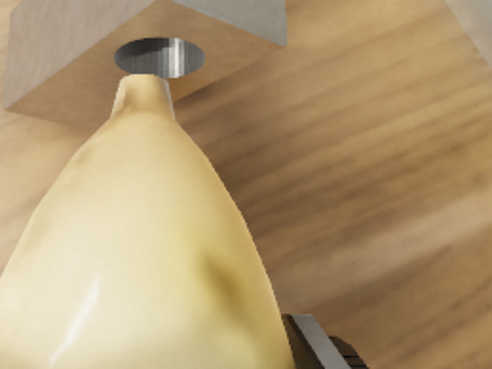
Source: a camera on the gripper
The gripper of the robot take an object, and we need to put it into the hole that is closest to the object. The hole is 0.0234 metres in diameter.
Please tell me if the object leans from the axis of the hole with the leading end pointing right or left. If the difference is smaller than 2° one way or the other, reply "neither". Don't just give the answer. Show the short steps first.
Leading end at (144, 80)
50 mm back along its center line: (136, 285)
If it were straight, that would be at (141, 285)
The difference has a component of 4.8 px left
At about 4.45 px/mm, that's 4.8 / 4.45 = 1.1 mm
Its back end leans asin(1.1 / 50) = 1° that way, so its leading end points right
Answer: neither

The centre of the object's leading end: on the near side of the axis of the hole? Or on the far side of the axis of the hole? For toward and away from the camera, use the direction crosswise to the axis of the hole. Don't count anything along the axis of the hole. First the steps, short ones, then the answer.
Leading end at (144, 80), hole at (159, 59)
Gap along the axis ≈ 6.6 mm
Pushed straight in, it lands at (144, 56)
Its miss has a component of 2.9 px to the near side
Scale that way ≈ 1.77 px/mm
Offset = 2.9 / 1.77 = 1.6 mm
Answer: Near side

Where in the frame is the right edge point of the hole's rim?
(205, 59)

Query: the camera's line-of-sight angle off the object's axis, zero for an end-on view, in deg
66°

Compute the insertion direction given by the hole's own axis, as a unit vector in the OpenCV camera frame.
[0.01, -0.96, 0.29]

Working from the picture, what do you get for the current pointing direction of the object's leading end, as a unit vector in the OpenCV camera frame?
[0.03, -0.96, 0.29]

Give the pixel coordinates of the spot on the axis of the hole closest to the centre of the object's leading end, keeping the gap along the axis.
(159, 83)
